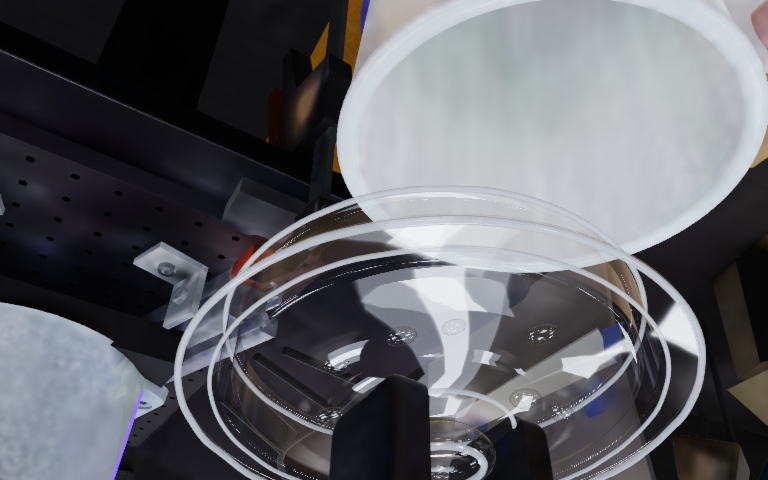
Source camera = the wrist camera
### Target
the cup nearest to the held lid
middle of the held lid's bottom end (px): [432, 340]
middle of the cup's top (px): [542, 161]
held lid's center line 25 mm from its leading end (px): [439, 457]
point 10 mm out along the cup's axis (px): [546, 197]
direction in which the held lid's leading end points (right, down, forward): [0.00, -0.71, 0.71]
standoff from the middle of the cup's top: 38.8 mm
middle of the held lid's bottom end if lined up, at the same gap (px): [559, 317]
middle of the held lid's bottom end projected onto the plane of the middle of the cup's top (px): [434, 190]
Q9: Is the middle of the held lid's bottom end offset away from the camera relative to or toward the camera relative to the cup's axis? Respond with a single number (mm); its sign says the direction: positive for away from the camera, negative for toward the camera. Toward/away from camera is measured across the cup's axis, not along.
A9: 7.8
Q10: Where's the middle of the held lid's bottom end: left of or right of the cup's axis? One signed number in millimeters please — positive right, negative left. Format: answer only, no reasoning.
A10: -24.1
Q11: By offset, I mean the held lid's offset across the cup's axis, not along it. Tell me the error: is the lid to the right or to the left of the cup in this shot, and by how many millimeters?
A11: To the left, 24.1 millimeters
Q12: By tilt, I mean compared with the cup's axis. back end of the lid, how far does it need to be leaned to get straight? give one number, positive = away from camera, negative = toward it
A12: +9°
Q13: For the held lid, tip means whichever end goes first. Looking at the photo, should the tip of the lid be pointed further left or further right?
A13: It should be pointed further right.
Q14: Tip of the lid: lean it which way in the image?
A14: Right
